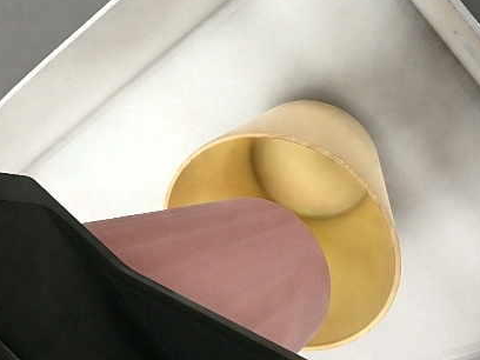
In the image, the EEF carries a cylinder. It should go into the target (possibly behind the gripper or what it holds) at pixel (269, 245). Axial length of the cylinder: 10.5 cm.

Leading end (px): [254, 273]
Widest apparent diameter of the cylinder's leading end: 164 px
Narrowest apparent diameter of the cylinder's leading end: 136 px
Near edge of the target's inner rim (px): [314, 150]
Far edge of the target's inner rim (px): [230, 324]
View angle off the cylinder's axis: 25°
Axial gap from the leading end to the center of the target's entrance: 17.3 mm
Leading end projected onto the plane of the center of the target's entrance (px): [268, 243]
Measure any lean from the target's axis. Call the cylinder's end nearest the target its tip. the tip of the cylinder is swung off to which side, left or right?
right
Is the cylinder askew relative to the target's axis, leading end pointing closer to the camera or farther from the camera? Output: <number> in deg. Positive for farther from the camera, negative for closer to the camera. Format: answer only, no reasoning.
16
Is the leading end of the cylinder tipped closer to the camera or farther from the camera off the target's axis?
Farther
